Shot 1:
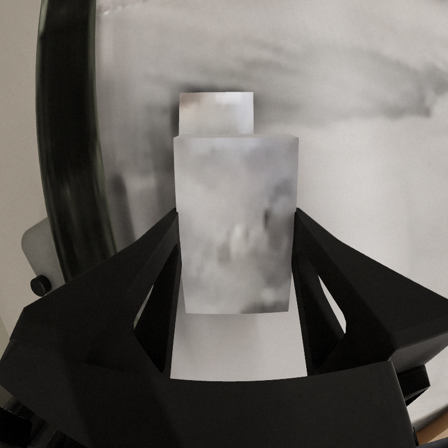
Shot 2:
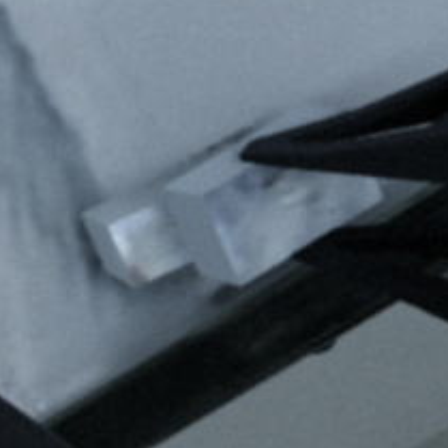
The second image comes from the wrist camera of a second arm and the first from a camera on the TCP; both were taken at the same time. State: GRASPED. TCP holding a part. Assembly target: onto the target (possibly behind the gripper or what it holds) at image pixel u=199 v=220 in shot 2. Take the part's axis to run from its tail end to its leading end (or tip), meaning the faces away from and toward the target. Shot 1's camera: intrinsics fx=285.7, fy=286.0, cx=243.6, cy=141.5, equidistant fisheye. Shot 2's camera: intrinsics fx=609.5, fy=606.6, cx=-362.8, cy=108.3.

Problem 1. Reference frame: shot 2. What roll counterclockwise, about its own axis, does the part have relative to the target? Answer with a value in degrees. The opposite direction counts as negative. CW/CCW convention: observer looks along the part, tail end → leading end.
-0.1
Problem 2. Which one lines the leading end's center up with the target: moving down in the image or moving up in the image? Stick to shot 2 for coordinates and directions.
down
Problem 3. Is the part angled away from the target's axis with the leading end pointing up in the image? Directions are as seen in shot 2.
no
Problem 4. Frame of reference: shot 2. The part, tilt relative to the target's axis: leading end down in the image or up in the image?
down
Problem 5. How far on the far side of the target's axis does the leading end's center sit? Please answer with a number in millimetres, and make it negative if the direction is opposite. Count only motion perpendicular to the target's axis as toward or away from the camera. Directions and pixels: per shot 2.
7.3
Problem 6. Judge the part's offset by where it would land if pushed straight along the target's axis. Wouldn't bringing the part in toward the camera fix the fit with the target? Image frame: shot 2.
Yes
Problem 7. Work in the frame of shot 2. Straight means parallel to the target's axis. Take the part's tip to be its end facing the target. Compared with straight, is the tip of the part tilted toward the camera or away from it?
The tip is tilted 5.5° toward the camera.
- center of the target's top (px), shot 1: [216, 175]
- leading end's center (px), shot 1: [235, 221]
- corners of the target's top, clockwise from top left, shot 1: [178, 92], [254, 91], [254, 256], [180, 255]
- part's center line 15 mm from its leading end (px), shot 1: [236, 235]
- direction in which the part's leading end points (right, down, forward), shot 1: [-0.04, -0.11, 0.99]
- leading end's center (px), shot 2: [249, 189]
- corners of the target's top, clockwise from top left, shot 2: [106, 225], [266, 150], [293, 215], [134, 288]
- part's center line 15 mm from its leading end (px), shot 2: [288, 196]
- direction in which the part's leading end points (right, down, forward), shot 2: [-0.11, -0.06, 0.99]
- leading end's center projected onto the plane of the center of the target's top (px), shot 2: [233, 185]
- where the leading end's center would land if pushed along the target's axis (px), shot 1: [235, 217]
